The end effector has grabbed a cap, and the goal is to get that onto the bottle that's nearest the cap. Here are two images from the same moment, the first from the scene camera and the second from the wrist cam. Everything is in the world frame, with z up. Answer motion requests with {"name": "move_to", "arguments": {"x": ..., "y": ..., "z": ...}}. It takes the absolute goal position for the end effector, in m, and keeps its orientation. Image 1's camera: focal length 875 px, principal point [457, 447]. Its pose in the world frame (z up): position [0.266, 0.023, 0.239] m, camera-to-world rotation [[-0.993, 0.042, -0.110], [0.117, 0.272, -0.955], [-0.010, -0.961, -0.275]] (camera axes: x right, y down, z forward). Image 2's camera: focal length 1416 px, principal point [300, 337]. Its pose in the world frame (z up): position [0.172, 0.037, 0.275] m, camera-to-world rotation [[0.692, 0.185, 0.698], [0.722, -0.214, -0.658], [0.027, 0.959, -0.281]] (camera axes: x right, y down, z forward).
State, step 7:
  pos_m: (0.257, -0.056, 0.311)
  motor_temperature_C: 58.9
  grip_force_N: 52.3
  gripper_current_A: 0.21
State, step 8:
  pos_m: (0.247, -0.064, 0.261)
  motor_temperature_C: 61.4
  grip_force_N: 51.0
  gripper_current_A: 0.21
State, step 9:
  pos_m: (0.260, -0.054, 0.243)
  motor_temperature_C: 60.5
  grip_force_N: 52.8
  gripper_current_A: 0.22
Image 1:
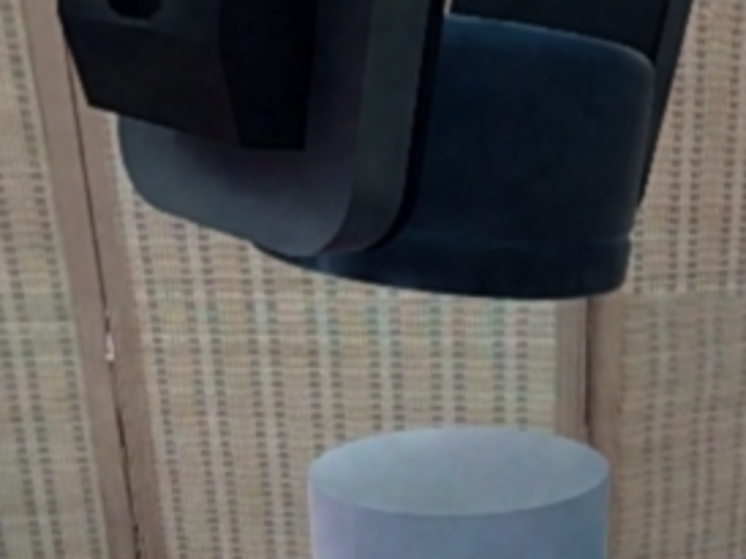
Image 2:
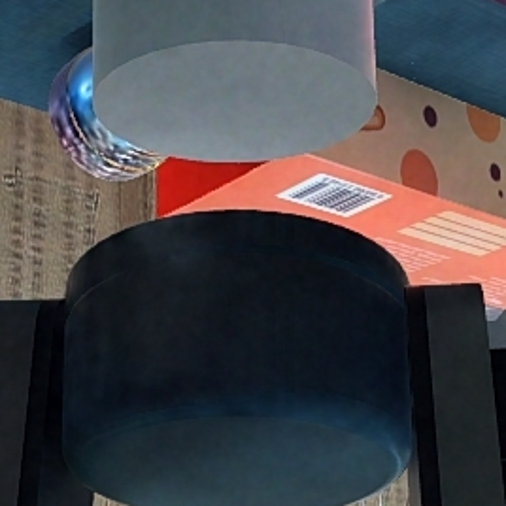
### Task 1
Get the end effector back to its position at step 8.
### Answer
{"name": "move_to", "arguments": {"x": 0.247, "y": -0.064, "z": 0.261}}

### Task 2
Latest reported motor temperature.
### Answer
60.5 C

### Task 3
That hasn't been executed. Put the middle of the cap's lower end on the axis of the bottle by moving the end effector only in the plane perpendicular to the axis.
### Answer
{"name": "move_to", "arguments": {"x": 0.259, "y": -0.053, "z": 0.243}}
